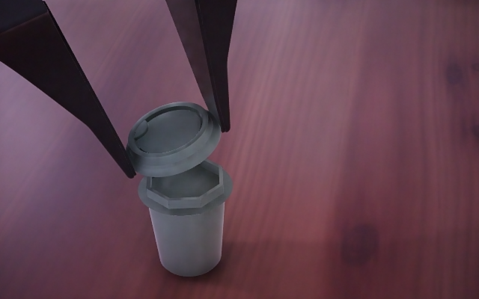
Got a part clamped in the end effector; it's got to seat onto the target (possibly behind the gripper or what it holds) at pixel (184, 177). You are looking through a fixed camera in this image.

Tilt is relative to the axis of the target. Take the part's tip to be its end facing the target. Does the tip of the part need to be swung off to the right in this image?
No.
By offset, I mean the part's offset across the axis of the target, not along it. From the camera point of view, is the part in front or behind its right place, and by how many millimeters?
Behind, 2.1 mm
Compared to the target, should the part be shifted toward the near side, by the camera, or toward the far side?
Toward the near side, 2.1 mm.
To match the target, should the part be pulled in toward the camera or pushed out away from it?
Pulled in
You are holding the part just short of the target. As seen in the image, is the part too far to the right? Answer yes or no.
No
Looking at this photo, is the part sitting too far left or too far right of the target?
It's sitting too far left.
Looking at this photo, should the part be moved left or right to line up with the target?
It should be moved right.
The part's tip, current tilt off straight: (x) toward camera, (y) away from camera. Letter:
y
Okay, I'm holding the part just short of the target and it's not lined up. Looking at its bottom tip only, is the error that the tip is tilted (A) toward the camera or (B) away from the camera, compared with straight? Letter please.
B
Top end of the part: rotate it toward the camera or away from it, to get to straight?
Away
